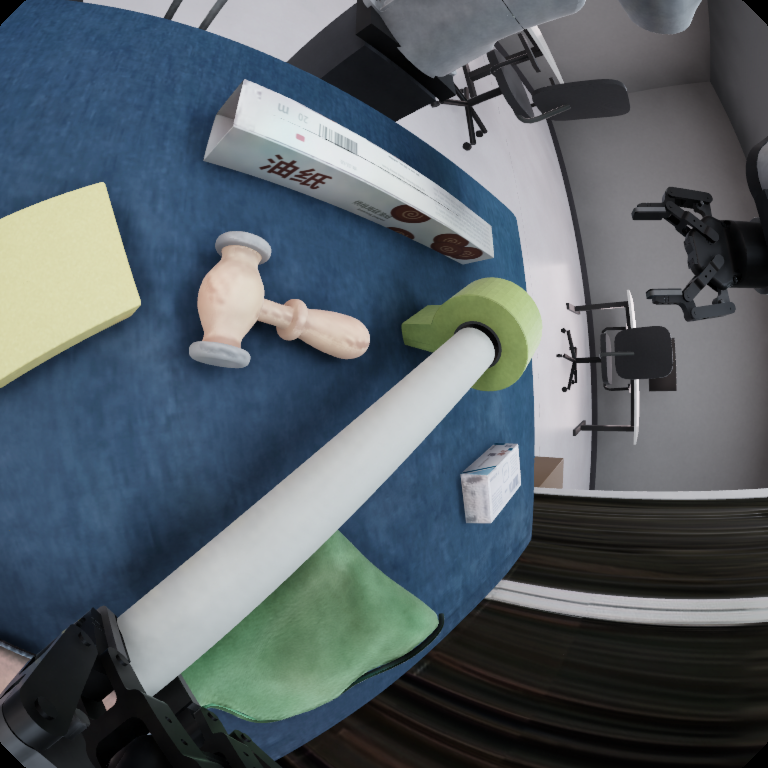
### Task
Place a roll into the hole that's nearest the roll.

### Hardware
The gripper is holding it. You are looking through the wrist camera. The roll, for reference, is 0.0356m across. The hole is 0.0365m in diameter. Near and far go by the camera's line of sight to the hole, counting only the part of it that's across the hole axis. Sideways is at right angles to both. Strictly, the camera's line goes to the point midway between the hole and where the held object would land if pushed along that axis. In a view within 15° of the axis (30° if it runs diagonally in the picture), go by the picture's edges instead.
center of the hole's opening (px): (476, 345)
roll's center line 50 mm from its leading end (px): (440, 381)
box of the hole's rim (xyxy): [455, 323, 498, 366]
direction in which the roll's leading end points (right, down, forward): [0.61, -0.50, 0.61]
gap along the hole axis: 5 mm
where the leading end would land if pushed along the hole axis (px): (475, 346)
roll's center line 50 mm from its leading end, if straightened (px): (444, 381)
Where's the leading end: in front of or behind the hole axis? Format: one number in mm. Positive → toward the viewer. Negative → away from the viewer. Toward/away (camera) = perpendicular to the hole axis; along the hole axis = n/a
-1
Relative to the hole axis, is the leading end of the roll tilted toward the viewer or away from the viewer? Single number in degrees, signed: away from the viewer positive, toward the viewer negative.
-3
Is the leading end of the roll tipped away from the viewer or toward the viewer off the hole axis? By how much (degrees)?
toward, 3°
